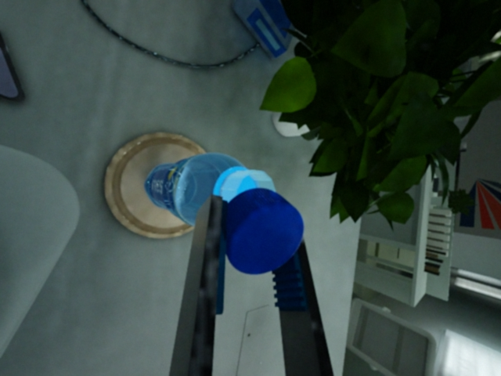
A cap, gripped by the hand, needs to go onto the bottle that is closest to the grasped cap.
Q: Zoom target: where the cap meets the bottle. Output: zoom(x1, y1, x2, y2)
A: zoom(170, 150, 330, 310)
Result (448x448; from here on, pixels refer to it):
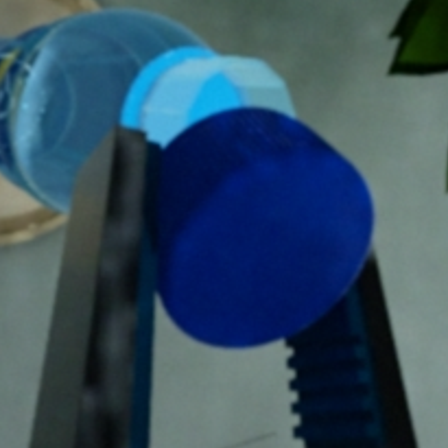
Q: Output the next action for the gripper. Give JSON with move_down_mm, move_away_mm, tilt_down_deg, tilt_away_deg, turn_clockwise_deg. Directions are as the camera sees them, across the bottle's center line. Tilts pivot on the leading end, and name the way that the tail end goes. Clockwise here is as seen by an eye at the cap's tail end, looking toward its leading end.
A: {"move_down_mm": -13.8, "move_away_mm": 8.0, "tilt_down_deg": -22, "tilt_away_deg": 11, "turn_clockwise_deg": 0}
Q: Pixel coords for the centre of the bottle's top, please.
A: [242, 133]
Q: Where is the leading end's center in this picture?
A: [232, 196]
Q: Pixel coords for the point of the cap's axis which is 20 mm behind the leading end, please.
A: [277, 258]
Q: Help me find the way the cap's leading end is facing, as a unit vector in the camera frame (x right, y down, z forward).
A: [-0.37, -0.37, 0.85]
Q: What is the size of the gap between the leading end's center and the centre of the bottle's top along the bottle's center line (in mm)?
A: 9.8 mm
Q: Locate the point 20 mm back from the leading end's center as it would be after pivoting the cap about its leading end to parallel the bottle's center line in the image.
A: [307, 218]
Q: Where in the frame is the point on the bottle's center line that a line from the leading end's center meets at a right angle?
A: [272, 137]
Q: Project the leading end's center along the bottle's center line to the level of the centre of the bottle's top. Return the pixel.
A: [204, 188]
